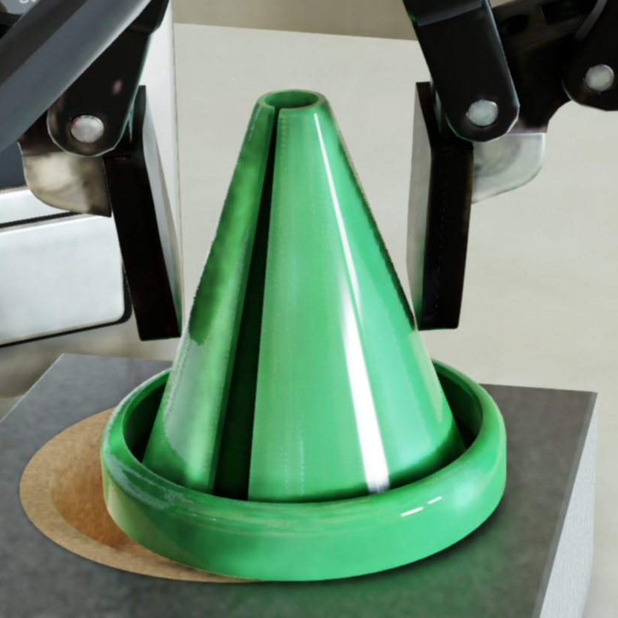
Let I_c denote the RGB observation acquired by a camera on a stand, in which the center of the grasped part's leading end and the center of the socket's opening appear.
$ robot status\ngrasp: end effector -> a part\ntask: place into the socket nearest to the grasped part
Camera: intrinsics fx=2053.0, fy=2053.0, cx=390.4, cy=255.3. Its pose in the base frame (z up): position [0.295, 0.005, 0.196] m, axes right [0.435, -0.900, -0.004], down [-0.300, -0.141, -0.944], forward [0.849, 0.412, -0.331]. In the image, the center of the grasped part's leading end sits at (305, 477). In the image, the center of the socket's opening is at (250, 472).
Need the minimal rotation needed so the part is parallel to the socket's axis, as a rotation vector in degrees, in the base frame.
[-1, 3, 0]
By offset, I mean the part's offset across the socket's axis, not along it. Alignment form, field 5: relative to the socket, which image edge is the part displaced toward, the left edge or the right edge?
Right edge
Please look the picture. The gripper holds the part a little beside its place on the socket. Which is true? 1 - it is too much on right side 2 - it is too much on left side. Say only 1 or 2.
1
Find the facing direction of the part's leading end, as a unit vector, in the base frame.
[0.05, 0.01, -1.00]
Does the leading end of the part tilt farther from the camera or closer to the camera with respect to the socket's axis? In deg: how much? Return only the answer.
farther, 3 deg
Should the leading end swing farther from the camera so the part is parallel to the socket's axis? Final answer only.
no
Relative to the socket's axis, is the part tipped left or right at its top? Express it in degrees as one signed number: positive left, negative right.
1
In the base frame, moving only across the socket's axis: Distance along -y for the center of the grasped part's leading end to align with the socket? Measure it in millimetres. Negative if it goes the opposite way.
-11.8
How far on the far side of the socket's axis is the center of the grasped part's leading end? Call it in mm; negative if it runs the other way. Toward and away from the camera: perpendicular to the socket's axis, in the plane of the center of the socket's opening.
-7.1
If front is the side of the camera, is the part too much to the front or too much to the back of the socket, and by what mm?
Too much to the front, 7.1 mm.
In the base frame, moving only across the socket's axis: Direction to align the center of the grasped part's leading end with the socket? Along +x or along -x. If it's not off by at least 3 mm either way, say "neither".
neither
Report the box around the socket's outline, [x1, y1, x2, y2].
[50, 394, 449, 567]
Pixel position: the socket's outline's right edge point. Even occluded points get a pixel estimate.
(449, 466)
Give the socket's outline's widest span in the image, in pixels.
400 px
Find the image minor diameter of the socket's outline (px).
172 px
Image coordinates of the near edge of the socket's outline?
(250, 566)
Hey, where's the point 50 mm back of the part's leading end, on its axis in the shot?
(295, 209)
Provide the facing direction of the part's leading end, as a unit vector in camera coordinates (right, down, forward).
[0.02, 0.93, 0.38]
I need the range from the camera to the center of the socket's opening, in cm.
36.8 cm
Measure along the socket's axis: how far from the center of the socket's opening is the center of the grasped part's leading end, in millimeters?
2.1 mm
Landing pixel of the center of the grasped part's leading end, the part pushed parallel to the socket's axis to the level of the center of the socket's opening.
(305, 488)
